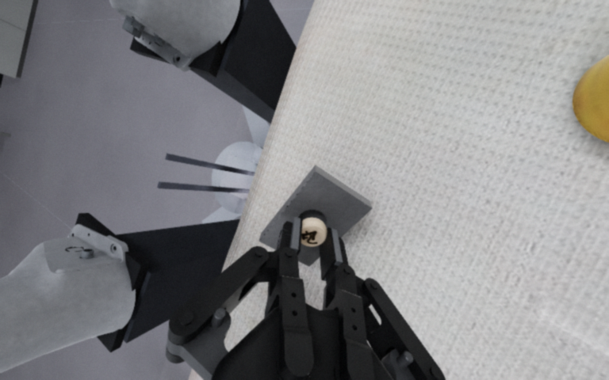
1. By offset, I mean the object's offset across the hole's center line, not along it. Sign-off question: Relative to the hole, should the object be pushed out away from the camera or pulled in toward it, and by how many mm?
Out away from the camera, 2.6 mm
